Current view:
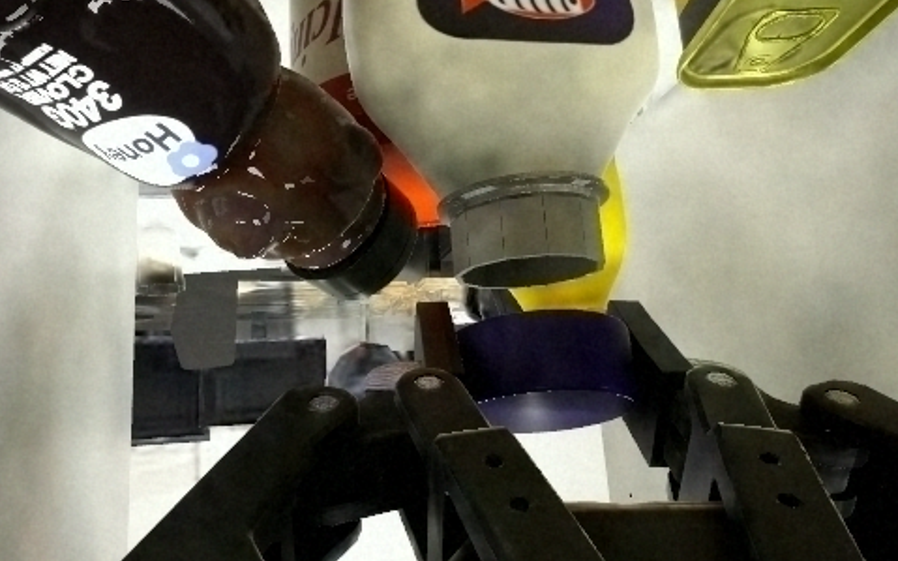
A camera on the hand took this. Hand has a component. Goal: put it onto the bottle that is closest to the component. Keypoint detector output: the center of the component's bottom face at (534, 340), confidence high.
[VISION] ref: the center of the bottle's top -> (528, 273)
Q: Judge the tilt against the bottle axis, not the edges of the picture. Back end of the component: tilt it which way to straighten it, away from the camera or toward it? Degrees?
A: Away from the camera, 12°
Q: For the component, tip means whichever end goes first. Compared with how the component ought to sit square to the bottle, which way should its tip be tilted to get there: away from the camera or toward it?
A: Toward it
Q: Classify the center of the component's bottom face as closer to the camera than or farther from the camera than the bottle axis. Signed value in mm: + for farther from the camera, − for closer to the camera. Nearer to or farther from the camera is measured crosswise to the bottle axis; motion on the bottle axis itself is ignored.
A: -3.0
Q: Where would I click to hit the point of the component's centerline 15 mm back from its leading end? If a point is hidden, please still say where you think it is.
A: (540, 405)
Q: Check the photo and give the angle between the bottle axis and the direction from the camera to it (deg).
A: 78°
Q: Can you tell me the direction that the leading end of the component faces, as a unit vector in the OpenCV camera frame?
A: [-0.02, -0.91, 0.42]
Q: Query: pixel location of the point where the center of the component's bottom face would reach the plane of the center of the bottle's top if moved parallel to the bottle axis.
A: (527, 270)
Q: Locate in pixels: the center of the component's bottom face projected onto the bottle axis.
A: (535, 341)
